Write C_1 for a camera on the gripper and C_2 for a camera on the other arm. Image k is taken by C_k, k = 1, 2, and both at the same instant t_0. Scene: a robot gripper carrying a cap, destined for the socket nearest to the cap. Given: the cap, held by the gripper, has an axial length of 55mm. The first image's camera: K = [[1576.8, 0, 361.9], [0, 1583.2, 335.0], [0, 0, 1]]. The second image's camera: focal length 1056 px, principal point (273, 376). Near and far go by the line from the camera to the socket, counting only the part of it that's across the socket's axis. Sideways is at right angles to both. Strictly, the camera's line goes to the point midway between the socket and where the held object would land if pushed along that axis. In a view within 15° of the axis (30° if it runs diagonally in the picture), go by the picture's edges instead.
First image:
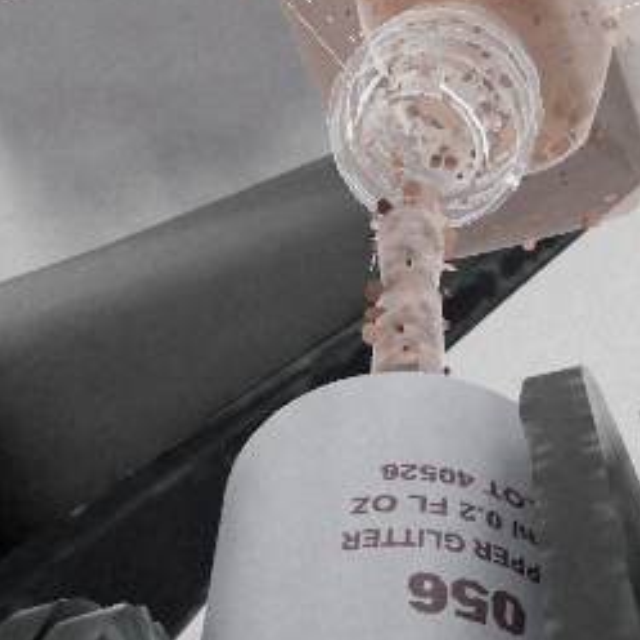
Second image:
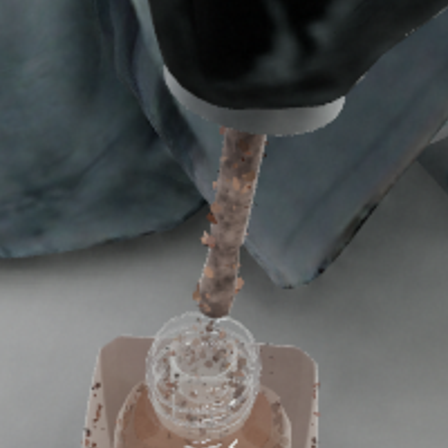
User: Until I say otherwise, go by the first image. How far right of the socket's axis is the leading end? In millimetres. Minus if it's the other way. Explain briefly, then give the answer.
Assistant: Leading end at (410, 203), socket at (419, 149)
Gap along the axis ≈ 5.9 mm
Pushed straight in, it lands at (432, 154)
Its miss has a component of 13.6 px right
Scale that way ≈ 17.66 px/mm
Offset = 13.6 / 17.66 = 0.8 mm
Answer: 0.8
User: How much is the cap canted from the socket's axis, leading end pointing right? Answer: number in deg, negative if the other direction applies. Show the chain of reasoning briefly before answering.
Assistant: Leading end at (410, 203)
30 mm back along its center line: (401, 596)
If it were straight, that would be at (252, 570)
The difference has a component of 147.0 px right
At about 26.35 px/mm, that's 147.0 / 26.35 = 5.6 mm
Its rear end leans asin(5.6 / 30) = 11° that way, so its leading end points left
Answer: -11
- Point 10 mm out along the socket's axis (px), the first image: (381, 233)
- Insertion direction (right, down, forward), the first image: [0.23, -0.53, 0.82]
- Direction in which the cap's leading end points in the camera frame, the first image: [0.04, -0.56, 0.83]
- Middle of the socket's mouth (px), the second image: (203, 350)
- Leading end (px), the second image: (210, 310)
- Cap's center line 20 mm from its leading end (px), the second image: (241, 136)
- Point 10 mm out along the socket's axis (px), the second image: (205, 287)
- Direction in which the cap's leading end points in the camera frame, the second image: [-0.17, 0.69, 0.70]
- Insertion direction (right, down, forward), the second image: [-0.07, 0.57, 0.82]
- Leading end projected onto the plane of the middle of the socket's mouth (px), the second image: (209, 346)
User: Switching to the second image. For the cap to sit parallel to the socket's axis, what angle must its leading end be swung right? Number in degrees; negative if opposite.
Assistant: 6
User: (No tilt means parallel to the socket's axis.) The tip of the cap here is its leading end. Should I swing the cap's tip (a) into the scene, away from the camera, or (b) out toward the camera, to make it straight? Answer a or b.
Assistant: a
